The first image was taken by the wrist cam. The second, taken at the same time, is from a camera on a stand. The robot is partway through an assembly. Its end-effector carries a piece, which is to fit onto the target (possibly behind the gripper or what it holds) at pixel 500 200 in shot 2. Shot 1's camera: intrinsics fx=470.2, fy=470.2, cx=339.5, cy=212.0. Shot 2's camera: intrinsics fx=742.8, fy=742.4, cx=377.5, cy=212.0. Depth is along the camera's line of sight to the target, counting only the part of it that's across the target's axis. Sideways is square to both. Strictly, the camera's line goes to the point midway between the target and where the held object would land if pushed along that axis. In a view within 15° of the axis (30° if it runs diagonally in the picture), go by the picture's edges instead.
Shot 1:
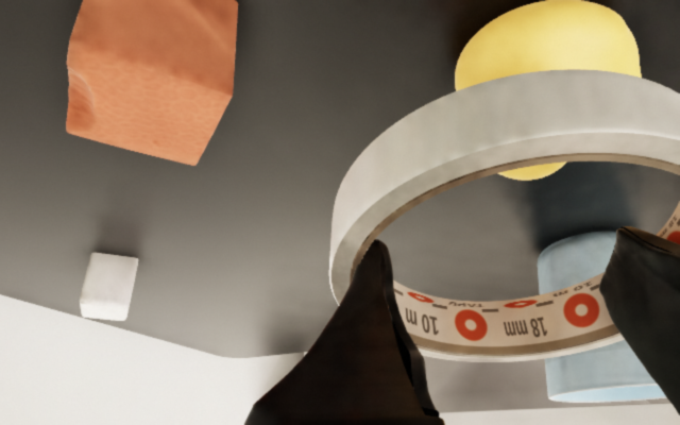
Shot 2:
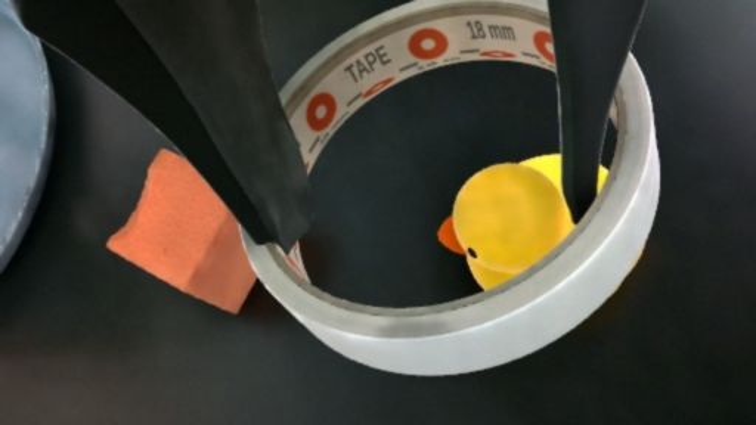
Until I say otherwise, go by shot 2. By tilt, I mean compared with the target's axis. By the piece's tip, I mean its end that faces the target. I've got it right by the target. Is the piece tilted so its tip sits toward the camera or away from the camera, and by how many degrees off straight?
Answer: Tip toward the camera, 13°

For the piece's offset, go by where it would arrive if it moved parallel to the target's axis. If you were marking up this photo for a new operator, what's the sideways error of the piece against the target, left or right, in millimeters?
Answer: Left, 9 mm

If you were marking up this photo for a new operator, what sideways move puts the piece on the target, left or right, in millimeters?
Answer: Right, 9 mm

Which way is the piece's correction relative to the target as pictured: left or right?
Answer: Right
